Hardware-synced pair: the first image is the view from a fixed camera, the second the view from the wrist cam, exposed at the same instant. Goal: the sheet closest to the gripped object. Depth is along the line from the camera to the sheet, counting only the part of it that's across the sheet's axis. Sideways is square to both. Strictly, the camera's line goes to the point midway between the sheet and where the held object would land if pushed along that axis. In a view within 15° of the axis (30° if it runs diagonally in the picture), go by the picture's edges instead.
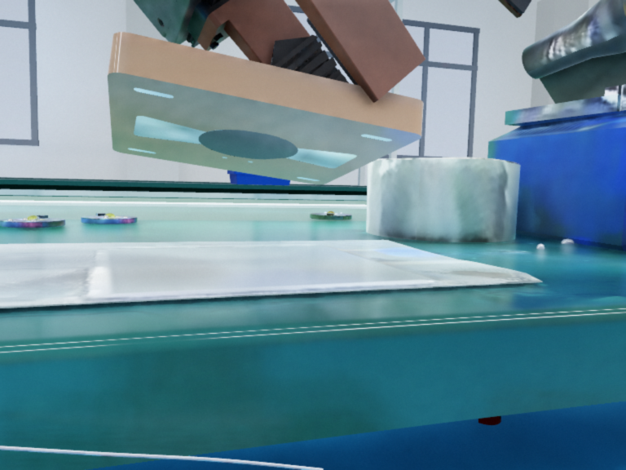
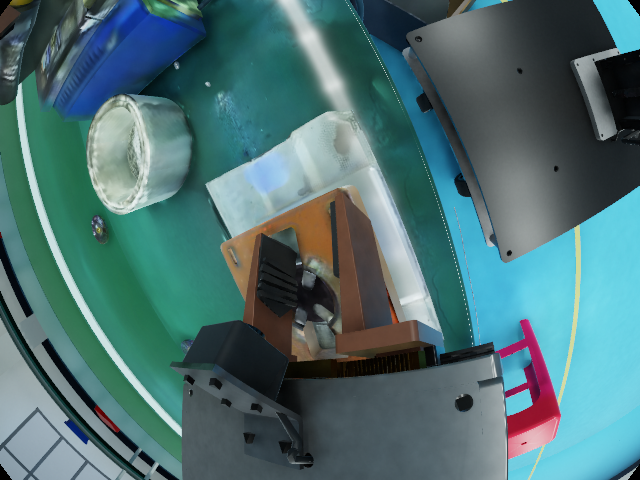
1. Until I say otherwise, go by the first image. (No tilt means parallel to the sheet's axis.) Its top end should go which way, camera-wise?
Toward the camera.

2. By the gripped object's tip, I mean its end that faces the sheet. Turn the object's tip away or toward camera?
away

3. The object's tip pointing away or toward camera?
toward

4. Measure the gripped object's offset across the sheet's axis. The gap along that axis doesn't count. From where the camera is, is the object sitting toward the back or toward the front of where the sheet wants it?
front

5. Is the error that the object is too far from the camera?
No

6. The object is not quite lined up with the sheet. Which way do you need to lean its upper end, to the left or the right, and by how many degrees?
To the left, 5°

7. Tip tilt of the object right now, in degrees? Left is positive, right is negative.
+5°

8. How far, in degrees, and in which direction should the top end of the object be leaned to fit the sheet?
5° to the left

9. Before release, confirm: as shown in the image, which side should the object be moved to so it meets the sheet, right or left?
Left

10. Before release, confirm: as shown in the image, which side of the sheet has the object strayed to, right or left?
Right

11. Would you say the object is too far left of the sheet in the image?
No
